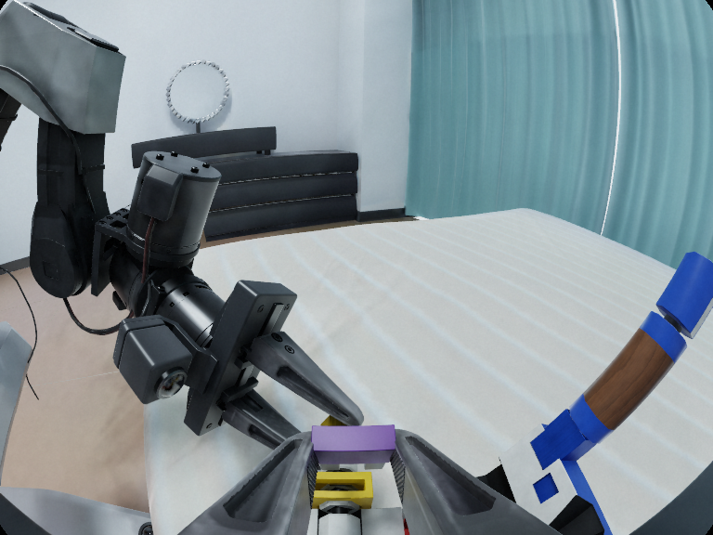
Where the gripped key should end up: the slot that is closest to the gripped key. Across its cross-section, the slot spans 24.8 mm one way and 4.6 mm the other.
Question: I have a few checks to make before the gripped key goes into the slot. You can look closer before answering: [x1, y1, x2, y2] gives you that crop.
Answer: [270, 350, 440, 520]
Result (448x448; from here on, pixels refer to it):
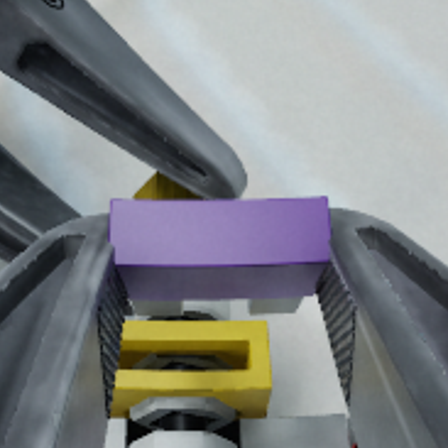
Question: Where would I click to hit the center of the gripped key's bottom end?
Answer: (215, 308)
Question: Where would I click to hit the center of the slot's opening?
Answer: (181, 355)
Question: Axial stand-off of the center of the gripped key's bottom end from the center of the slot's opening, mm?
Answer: 27.5 mm
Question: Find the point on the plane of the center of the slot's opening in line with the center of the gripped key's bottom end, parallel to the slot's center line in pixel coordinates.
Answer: (212, 373)
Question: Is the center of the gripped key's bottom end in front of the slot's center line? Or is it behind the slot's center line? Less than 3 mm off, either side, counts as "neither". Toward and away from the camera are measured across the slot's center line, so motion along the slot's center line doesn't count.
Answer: in front
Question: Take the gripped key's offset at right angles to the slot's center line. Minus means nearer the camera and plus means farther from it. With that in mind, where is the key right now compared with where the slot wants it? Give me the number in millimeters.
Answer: -3.7 mm
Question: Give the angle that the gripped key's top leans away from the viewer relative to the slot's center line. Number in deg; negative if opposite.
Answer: -16
